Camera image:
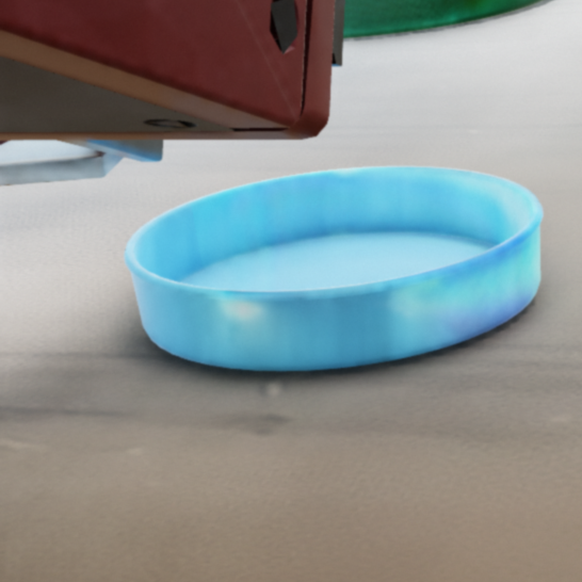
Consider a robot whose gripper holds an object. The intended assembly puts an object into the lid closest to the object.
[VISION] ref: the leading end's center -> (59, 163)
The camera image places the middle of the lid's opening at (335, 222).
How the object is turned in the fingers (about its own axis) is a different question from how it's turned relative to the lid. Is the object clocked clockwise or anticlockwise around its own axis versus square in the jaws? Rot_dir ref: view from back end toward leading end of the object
anticlockwise
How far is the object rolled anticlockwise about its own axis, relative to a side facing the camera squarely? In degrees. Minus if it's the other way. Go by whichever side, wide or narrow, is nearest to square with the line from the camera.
-19
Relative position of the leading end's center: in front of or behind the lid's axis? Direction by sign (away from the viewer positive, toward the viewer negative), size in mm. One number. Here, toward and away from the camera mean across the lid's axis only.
-16.2
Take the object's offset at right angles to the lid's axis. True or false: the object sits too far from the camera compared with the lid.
False
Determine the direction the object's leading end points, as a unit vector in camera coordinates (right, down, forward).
[0.08, 0.95, 0.31]
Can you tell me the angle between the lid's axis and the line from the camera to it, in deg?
74 degrees
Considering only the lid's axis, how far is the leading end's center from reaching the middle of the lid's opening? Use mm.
19.4 mm
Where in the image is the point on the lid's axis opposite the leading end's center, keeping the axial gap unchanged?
(321, 106)
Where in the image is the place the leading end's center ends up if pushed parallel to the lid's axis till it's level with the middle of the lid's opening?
(81, 288)
